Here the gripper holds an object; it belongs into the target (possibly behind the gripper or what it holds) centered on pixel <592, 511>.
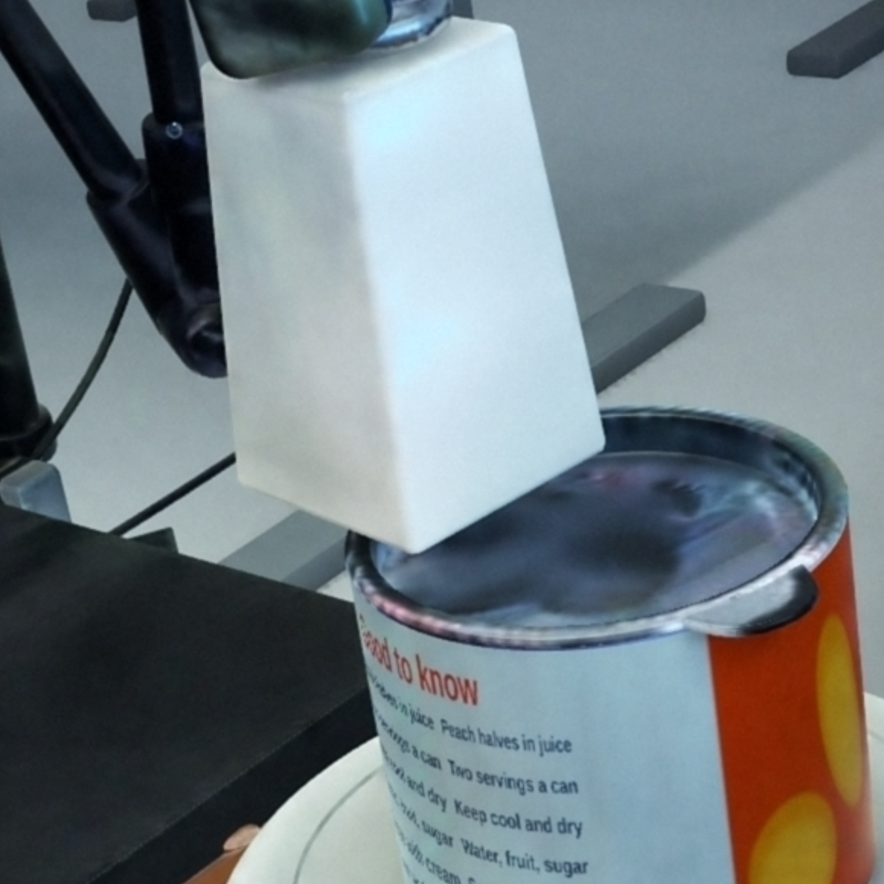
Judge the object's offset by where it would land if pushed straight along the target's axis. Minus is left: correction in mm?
21.0 mm

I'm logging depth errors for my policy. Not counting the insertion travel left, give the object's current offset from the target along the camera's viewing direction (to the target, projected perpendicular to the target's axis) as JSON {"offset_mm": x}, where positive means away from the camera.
{"offset_mm": 7.7}

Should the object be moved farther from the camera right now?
No

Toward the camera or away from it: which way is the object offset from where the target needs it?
Away
